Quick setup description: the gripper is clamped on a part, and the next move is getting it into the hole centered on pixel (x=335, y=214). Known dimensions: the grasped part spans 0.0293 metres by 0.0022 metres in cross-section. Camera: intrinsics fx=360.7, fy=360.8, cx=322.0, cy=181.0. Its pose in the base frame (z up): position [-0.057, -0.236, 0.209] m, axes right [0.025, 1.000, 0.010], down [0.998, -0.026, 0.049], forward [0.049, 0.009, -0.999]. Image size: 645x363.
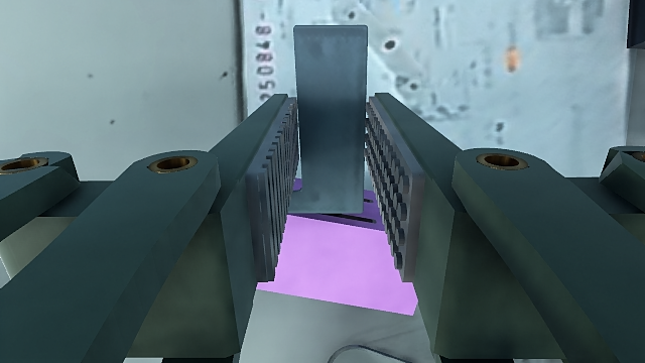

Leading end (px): (324, 213)
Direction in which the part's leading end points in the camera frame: [-0.02, 0.92, 0.40]
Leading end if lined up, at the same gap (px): (337, 205)
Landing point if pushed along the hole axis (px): (323, 222)

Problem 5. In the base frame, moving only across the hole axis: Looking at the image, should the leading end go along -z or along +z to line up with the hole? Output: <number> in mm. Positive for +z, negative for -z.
-7.1

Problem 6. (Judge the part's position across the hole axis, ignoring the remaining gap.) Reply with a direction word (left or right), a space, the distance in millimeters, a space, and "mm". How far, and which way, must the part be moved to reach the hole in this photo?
right 4.3 mm

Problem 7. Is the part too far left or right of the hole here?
left

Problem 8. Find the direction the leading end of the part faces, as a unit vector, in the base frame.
[0.94, -0.04, -0.35]

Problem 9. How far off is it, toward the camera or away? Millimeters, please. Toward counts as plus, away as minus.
+7.9 mm

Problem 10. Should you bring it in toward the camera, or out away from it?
Out away from it

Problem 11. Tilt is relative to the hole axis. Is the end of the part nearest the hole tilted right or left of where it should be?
right

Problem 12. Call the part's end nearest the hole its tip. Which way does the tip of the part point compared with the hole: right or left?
Right

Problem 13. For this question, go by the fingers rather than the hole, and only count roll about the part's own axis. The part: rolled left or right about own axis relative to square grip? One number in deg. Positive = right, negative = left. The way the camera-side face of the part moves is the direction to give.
0.4

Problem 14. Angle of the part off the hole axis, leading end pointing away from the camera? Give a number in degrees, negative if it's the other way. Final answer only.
-0.1

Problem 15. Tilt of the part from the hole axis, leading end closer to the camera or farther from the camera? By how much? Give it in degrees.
0.1 degrees closer

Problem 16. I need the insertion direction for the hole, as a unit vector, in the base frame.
[0.91, -0.18, -0.36]

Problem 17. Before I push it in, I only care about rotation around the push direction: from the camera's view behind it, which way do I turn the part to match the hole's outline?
Clockwise

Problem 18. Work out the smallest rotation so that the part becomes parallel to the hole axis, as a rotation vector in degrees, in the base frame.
[-3, 1, -7]
